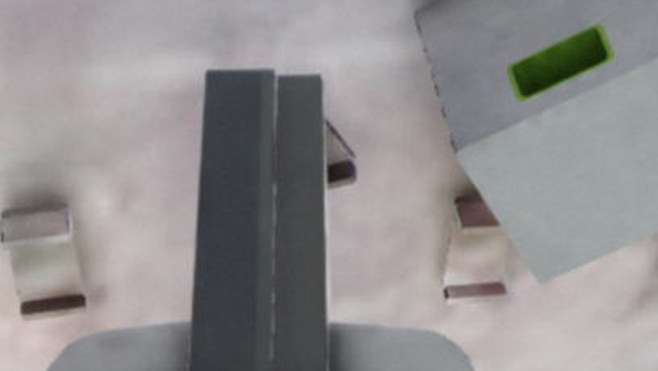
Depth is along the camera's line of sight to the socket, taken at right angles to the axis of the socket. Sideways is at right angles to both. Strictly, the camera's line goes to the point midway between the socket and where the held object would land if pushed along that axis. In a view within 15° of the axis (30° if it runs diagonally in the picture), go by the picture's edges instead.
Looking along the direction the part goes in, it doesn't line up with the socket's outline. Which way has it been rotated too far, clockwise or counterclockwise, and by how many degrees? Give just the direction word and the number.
clockwise 12.8
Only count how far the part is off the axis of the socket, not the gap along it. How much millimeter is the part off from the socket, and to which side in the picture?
27 mm to the left
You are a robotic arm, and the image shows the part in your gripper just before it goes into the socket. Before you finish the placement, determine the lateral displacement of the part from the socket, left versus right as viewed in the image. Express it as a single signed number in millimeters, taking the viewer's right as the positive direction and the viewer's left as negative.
-27 mm
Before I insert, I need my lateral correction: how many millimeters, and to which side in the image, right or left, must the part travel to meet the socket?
27 mm, right
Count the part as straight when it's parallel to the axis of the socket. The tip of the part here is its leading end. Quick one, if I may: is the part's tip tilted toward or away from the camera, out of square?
Away
